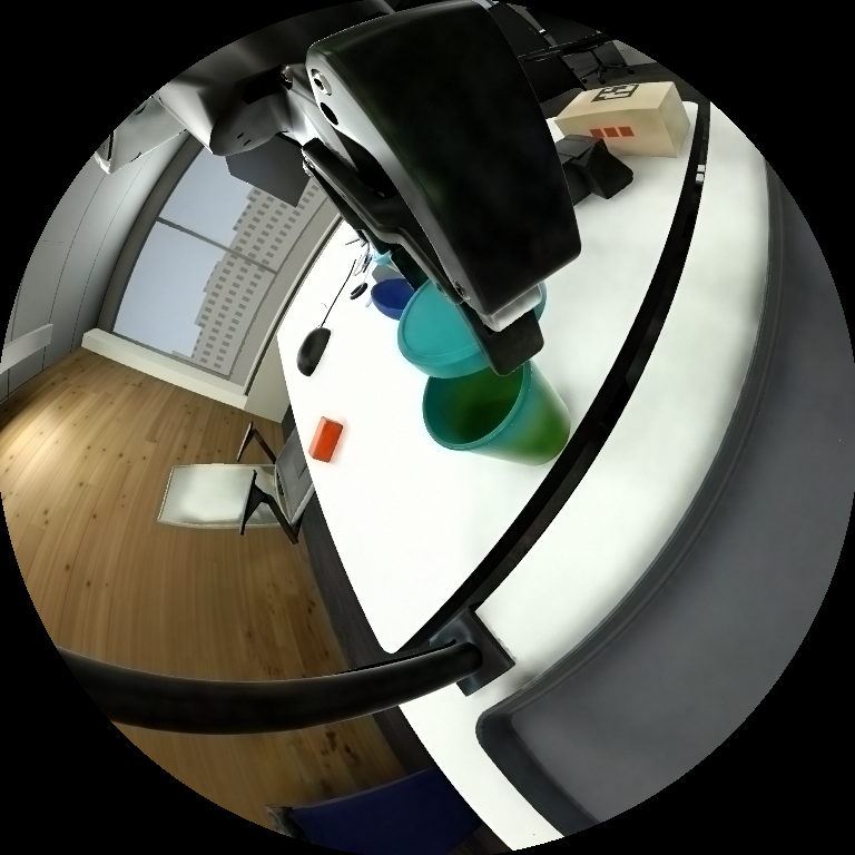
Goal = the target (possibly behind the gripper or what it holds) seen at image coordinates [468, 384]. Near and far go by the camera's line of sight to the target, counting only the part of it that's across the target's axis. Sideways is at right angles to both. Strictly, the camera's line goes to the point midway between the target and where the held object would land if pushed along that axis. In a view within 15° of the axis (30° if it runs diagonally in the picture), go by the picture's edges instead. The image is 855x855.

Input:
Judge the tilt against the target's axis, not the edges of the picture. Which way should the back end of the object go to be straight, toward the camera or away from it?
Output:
Away from the camera, by 2°.

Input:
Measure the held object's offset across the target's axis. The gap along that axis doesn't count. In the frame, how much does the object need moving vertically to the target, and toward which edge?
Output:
28 mm, toward the bottom edge

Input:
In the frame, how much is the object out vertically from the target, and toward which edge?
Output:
28 mm, toward the top edge

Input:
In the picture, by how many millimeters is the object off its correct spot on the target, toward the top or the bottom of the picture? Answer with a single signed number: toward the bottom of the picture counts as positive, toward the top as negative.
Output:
-28 mm

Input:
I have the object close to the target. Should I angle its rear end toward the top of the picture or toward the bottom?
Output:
Bottom

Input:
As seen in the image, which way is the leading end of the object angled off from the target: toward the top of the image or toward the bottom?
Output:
bottom
